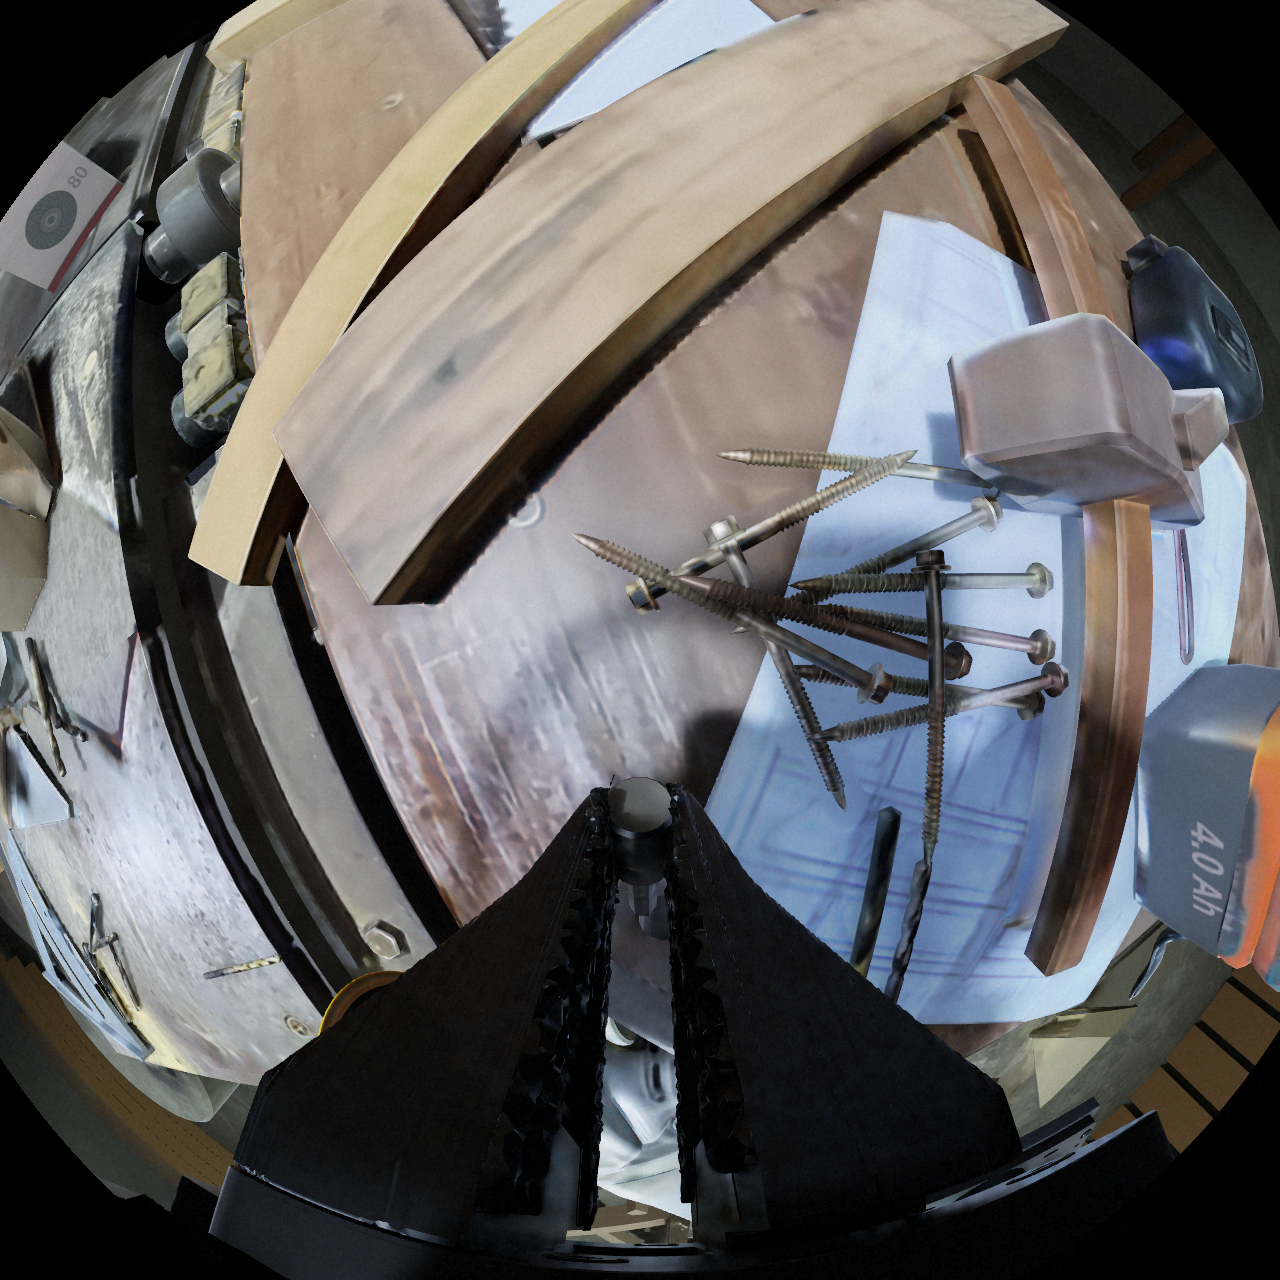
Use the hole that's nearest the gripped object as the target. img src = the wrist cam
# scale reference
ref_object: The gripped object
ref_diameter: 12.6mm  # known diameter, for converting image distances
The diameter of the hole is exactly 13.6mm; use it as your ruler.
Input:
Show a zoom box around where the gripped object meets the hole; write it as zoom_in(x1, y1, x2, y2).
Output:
zoom_in(510, 730, 770, 990)
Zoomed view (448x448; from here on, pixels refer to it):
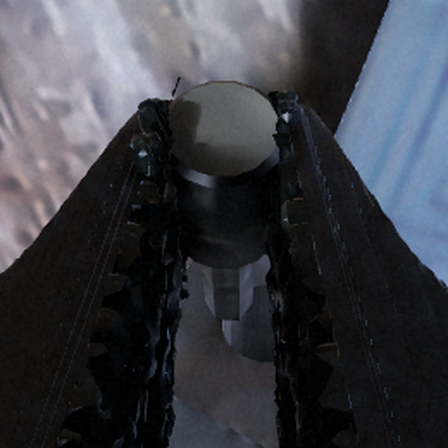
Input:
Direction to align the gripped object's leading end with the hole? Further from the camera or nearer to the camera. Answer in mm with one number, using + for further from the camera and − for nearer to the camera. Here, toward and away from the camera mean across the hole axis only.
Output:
-1
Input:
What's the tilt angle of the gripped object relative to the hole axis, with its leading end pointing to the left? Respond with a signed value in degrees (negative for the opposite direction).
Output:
0
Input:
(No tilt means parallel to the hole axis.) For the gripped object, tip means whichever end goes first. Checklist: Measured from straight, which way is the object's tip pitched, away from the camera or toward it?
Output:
The tip is pitched 12° away from the camera.
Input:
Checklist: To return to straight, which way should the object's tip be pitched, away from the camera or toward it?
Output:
The tip should be pitched 12° toward the camera.
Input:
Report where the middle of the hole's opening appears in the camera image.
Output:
[270, 322]
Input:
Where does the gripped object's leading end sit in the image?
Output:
[229, 303]
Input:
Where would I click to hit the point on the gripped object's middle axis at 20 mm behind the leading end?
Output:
[226, 244]
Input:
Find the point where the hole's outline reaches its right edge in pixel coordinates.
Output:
[318, 322]
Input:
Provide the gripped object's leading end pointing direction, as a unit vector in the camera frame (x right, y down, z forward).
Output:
[0.02, 0.77, 0.64]
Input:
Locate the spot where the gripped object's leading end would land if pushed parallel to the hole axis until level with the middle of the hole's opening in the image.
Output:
[229, 313]
